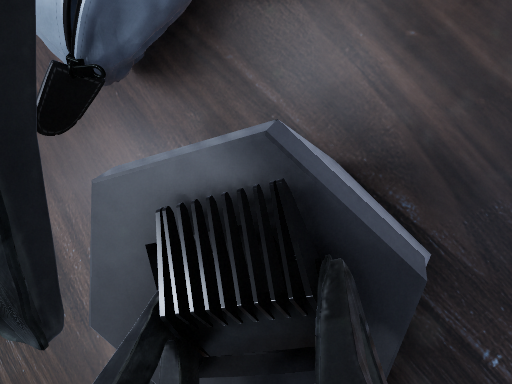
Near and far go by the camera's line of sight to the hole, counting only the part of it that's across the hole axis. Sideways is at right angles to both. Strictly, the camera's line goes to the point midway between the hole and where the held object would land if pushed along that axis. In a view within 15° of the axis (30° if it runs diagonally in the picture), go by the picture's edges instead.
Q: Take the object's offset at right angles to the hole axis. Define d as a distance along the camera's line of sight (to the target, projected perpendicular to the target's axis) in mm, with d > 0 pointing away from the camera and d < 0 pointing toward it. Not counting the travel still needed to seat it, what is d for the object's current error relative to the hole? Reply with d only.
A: -21.5
